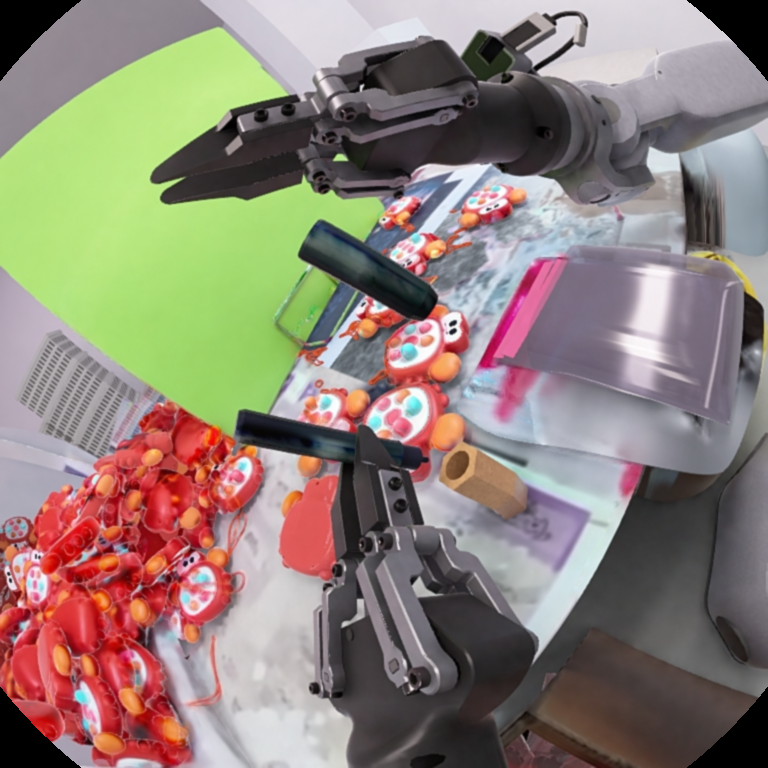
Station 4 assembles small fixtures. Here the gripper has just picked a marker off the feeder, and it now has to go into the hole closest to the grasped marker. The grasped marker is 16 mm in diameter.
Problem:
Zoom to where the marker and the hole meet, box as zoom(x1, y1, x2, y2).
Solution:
zoom(290, 350, 500, 560)
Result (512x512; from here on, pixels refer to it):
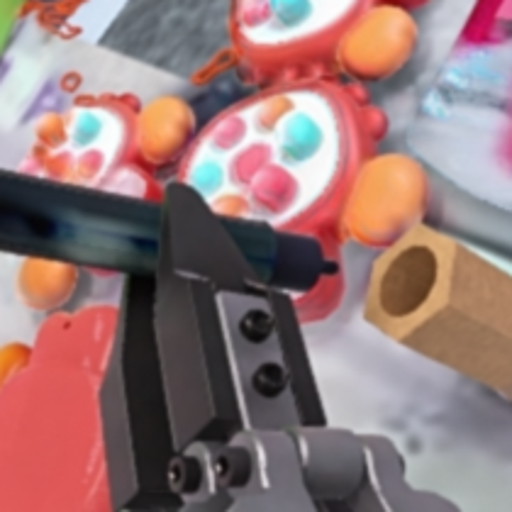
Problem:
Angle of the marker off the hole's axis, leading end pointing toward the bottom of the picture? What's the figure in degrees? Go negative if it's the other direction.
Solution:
-16
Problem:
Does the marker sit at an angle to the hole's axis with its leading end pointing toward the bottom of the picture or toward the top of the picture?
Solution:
Up
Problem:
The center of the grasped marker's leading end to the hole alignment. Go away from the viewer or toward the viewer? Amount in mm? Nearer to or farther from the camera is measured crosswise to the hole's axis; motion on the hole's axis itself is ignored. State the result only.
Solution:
Toward, 0.5 mm
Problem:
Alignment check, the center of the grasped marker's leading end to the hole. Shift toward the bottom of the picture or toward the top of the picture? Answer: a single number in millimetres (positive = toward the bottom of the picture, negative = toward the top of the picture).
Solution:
-5.2
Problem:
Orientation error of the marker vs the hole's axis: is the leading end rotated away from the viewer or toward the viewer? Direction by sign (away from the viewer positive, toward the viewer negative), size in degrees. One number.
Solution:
2
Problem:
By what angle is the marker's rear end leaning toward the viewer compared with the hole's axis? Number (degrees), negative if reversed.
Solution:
2
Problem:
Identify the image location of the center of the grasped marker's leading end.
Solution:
(338, 268)
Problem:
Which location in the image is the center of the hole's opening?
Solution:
(407, 280)
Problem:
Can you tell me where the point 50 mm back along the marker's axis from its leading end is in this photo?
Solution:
(131, 235)
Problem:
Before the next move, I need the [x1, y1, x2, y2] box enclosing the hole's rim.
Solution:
[379, 245, 437, 316]
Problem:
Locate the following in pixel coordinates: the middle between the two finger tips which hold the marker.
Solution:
(163, 204)
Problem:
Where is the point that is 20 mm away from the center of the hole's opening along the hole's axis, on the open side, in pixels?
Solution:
(348, 247)
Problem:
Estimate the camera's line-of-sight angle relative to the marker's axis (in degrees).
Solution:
54°
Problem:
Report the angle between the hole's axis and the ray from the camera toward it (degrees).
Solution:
50°
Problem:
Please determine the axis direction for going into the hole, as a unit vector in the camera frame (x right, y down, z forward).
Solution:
[0.78, 0.50, 0.38]
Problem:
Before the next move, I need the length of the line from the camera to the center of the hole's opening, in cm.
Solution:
19.7 cm
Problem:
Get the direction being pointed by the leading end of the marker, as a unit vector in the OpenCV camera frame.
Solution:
[0.87, 0.24, 0.44]
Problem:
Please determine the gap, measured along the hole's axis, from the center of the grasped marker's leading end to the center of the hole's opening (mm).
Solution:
19.2 mm
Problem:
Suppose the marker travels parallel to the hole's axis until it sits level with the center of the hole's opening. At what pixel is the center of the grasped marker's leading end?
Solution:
(395, 299)
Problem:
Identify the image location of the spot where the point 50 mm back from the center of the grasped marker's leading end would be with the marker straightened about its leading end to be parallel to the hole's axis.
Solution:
(154, 167)
